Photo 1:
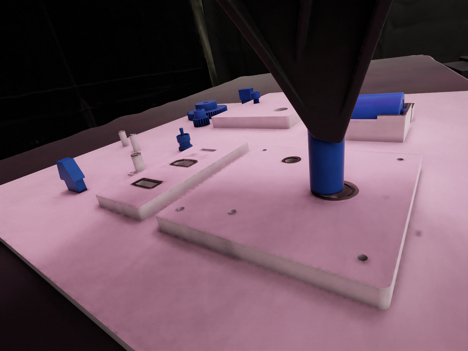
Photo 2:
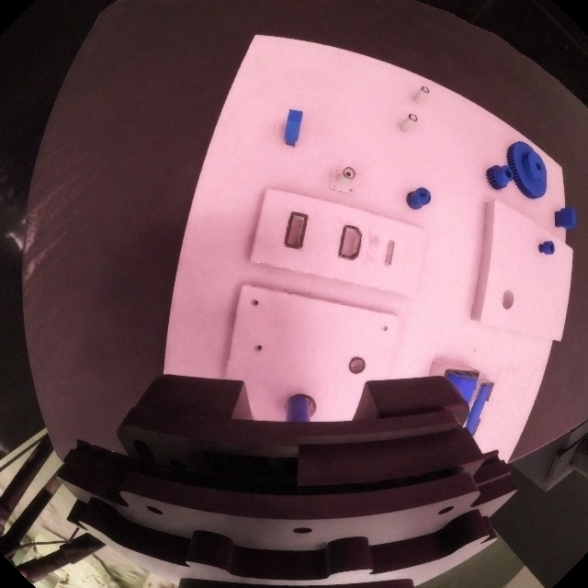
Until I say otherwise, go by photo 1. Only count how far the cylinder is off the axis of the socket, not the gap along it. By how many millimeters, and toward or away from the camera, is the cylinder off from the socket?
2.1 mm toward the camera.

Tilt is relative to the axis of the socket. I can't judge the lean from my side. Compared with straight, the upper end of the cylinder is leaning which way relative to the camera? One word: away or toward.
toward

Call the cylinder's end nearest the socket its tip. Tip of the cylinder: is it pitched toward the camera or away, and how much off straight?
Away, 4°

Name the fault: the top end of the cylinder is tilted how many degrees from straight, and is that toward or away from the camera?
4 degrees toward the camera

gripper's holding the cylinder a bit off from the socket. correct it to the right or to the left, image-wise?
to the right

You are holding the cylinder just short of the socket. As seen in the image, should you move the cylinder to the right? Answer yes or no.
Yes
